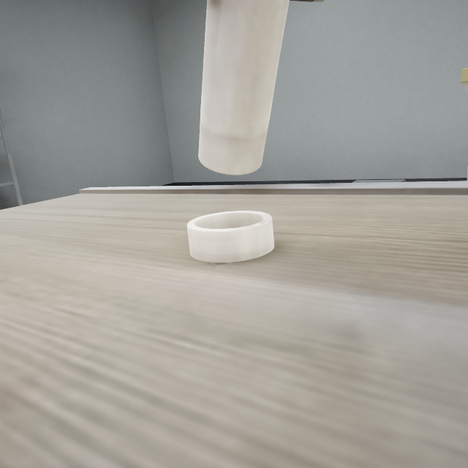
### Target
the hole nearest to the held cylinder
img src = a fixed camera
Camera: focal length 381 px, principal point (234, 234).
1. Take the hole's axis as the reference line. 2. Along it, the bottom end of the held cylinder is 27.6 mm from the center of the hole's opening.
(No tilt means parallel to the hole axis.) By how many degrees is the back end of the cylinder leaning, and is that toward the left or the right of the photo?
10.4°, toward the right.

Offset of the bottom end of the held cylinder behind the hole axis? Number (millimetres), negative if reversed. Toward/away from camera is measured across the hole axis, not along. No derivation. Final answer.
+2.4

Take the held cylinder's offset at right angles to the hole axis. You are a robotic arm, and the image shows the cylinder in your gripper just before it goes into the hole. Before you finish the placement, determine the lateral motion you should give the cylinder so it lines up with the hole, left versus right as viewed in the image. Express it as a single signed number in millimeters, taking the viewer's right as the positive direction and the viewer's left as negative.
-3.0 mm

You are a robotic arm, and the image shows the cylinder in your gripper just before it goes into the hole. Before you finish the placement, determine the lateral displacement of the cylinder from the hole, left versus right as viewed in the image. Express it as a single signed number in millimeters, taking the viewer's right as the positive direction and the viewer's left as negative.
+3.0 mm

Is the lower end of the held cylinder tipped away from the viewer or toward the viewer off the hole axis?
Away

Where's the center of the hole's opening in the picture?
(229, 220)

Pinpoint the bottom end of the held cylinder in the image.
(230, 160)

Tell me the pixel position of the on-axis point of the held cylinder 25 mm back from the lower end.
(236, 105)

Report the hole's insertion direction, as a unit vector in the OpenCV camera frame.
[0.09, 0.96, 0.25]

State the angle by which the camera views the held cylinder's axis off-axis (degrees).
63.8

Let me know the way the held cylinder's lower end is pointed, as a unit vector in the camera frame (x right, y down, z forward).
[-0.11, 0.79, 0.60]

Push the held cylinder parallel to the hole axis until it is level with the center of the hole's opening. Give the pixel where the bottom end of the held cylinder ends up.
(235, 218)

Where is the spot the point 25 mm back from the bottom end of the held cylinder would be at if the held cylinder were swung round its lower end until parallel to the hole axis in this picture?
(224, 102)
